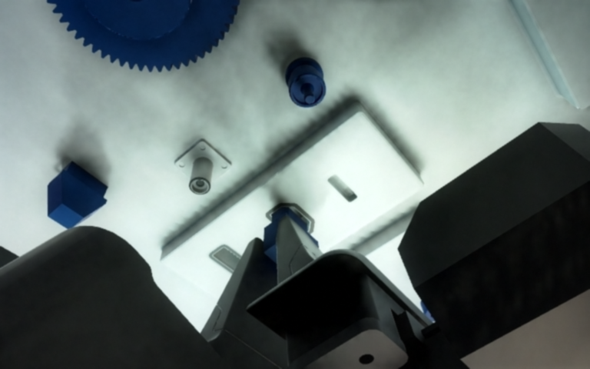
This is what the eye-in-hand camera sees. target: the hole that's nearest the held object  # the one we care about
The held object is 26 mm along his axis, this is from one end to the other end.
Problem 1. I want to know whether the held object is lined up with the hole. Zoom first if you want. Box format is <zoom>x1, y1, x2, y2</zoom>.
<zoom>230, 160, 330, 260</zoom>
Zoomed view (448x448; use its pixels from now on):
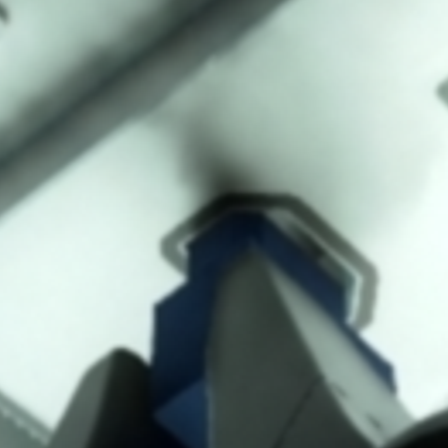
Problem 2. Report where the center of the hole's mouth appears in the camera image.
(281, 272)
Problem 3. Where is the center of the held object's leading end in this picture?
(273, 272)
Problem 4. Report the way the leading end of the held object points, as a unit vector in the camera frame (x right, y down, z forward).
[-0.02, -0.53, 0.85]
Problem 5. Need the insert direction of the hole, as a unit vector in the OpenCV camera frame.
[-0.07, -0.58, 0.81]
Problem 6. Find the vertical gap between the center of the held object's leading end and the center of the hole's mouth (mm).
2
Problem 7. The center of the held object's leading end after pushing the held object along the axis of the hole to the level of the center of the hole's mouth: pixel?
(272, 260)
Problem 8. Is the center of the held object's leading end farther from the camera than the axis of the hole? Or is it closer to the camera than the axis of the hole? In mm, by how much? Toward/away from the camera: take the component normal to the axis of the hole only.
2 mm closer
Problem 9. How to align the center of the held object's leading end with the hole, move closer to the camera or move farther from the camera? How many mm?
2 mm farther
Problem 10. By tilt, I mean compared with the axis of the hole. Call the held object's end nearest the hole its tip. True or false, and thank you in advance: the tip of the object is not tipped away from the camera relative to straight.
False
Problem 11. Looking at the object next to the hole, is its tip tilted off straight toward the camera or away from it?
Its tip is tilted off away from the camera.
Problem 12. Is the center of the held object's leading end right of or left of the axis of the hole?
Left
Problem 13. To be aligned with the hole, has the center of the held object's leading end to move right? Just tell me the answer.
Yes
